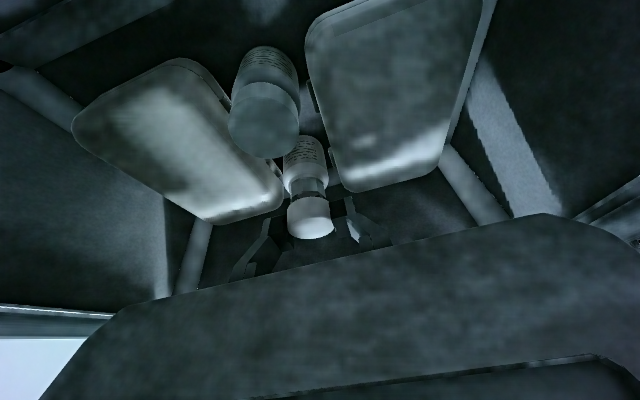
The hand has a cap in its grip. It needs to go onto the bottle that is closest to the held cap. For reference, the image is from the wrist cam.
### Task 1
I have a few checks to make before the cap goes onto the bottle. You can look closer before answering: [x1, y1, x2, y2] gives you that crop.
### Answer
[260, 160, 360, 260]
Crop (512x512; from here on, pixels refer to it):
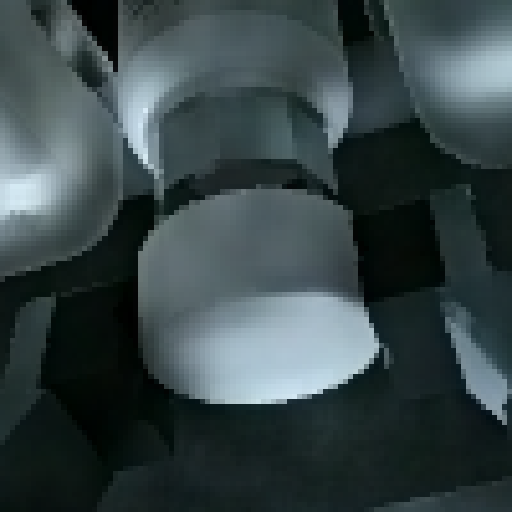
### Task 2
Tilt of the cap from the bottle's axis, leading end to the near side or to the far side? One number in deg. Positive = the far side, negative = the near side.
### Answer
-1
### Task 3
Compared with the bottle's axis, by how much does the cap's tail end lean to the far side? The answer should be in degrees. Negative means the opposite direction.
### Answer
1
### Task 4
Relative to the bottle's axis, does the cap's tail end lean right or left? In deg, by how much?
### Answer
0°
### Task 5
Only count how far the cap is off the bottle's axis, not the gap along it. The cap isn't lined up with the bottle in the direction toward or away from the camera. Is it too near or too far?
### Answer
Too far
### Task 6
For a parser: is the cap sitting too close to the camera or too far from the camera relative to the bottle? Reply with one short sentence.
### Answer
It is too far from the camera.
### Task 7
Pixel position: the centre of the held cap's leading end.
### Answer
(254, 256)
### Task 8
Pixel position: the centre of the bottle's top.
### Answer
(246, 214)
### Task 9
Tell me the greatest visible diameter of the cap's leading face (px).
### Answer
230
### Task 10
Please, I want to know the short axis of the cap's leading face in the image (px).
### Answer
125
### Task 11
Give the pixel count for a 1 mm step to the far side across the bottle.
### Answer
4.6
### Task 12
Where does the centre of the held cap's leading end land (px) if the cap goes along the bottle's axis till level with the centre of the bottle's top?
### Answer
(251, 222)
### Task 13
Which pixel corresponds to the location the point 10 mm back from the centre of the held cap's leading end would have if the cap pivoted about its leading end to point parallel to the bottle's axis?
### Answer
(261, 323)
